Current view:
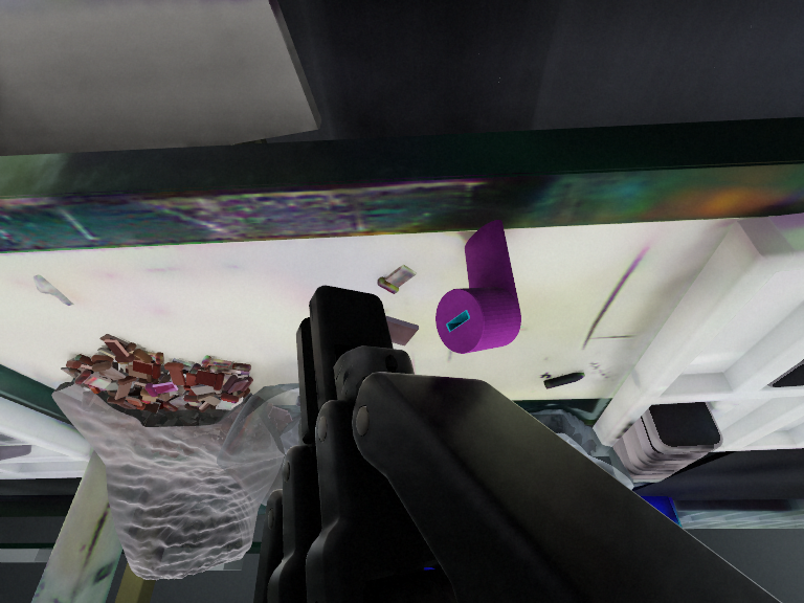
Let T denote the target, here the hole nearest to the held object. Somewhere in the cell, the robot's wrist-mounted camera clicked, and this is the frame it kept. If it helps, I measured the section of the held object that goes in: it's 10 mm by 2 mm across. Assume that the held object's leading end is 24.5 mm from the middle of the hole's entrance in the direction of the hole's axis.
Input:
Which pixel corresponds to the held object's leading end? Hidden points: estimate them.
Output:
(411, 336)
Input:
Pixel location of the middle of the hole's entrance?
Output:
(457, 321)
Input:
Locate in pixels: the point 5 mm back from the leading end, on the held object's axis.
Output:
(398, 332)
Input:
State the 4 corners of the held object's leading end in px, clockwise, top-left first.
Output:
(418, 325), (419, 329), (405, 346), (404, 342)
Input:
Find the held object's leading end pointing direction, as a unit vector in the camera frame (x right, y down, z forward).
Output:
[0.89, 0.28, 0.37]
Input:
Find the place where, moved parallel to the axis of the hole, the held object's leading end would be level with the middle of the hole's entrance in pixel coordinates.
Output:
(460, 329)
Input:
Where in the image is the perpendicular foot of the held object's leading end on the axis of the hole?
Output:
(408, 326)
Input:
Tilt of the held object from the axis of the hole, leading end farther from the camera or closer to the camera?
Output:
closer
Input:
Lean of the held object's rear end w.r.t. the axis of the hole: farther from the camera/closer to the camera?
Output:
farther
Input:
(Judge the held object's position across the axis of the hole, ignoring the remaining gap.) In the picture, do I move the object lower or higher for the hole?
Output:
Move it higher in the picture.
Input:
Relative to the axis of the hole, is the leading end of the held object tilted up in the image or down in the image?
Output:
down
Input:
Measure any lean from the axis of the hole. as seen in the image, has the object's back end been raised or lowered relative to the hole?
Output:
it's been raised.
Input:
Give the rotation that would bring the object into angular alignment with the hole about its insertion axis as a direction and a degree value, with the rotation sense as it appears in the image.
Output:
clockwise 10 deg
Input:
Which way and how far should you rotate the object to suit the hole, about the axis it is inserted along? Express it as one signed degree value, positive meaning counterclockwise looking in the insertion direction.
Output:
-10°
